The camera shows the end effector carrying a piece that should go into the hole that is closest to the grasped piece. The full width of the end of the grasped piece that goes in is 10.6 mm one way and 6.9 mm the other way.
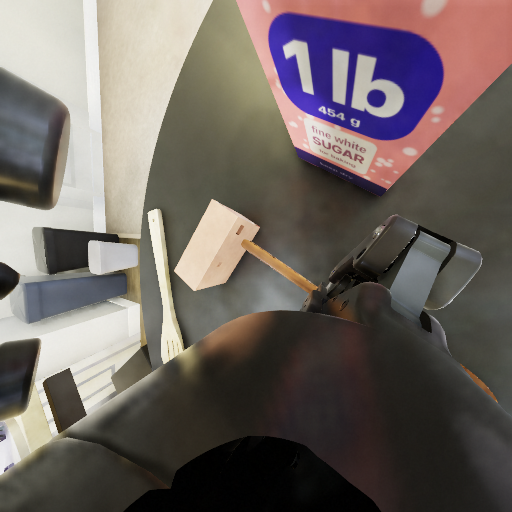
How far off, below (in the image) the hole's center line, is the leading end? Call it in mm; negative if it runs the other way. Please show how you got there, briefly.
Leading end at x=243, y=241, hole at x=240, y=230
Gap along the axis ≈ 9.8 mm
Pushed straight in, it lands at x=236, y=236
Its miss has a component of 7.6 px toward the bottom of the picture
Scale that way ≈ 0.93 px/mm
Offset = 7.6 / 0.93 = 8.2 mm
Final answer: 8.2

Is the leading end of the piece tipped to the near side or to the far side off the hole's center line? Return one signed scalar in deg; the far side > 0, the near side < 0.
-4

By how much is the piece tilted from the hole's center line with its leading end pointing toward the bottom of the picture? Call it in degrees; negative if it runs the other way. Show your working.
Leading end at x=243, y=241
50 mm back along its center line: x=282, y=268
If it were straight, that would be at x=280, y=269
The difference has a component of 1.3 px toward the top of the picture
At about 1.02 px/mm, that's 1.3 / 1.02 = 1.3 mm
Its tail end leans asin(1.3 / 50) = 1° that way, so its leading end points toward the bottom of the picture
Final answer: 1

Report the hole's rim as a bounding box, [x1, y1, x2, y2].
[235, 224, 244, 235]

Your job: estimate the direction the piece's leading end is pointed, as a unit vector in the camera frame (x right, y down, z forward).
[-0.79, -0.56, 0.25]

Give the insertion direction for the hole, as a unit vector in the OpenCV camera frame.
[-0.76, -0.57, 0.31]

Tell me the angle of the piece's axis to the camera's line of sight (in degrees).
69

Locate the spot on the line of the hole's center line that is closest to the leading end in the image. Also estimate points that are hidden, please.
x=246, y=234
